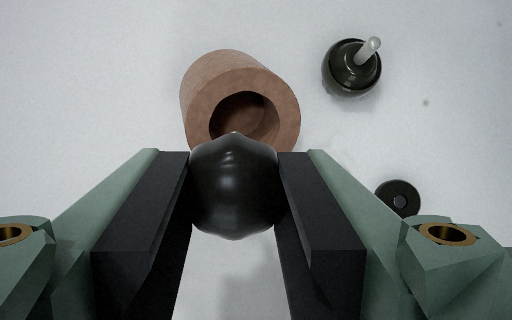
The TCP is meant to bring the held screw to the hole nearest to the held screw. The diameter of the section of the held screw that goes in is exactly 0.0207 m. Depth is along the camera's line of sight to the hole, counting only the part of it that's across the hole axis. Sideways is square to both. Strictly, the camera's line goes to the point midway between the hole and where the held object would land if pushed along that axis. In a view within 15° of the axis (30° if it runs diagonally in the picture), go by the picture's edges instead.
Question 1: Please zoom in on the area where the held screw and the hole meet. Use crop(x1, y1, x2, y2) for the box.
crop(130, 50, 300, 220)
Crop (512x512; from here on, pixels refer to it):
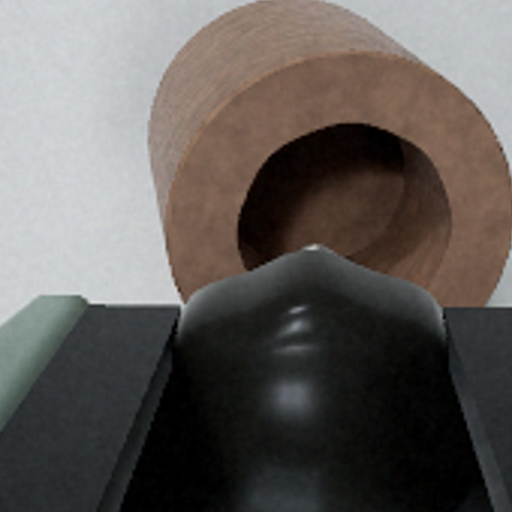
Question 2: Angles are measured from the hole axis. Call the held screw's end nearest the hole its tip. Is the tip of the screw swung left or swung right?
It's swung right.
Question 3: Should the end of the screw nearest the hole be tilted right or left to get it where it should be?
left
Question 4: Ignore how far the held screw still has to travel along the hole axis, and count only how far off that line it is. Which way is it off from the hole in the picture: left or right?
Left
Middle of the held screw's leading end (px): (315, 270)
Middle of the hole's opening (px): (346, 230)
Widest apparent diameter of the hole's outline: 219 px
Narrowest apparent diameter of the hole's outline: 202 px
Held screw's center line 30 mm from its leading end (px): (312, 430)
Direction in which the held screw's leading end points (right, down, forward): [-0.04, -0.48, 0.88]
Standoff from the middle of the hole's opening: 6.6 mm
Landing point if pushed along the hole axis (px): (304, 249)
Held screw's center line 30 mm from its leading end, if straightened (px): (378, 396)
